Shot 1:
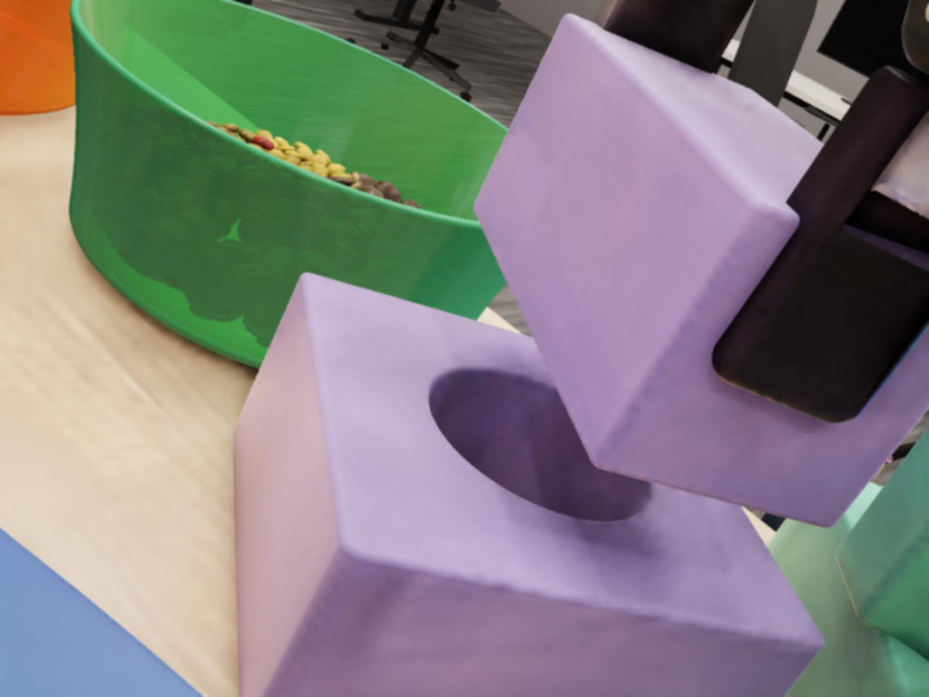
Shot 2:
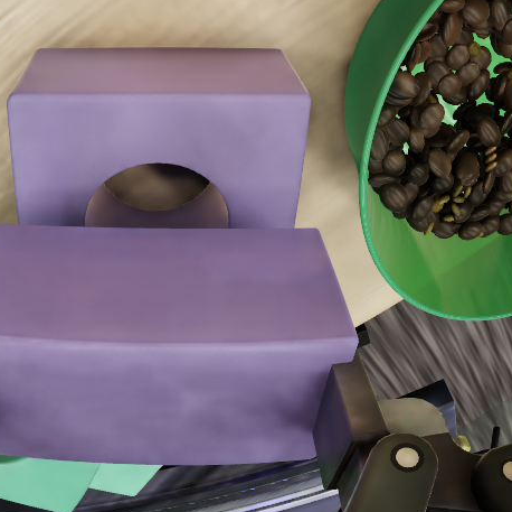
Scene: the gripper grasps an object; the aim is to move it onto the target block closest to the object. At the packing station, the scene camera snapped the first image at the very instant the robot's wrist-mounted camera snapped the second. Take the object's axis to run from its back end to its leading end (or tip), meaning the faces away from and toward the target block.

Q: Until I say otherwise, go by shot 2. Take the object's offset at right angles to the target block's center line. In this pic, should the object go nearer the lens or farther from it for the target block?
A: Nearer
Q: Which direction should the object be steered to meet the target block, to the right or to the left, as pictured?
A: It should be steered to the right.
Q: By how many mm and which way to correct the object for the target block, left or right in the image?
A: 0.8 mm right
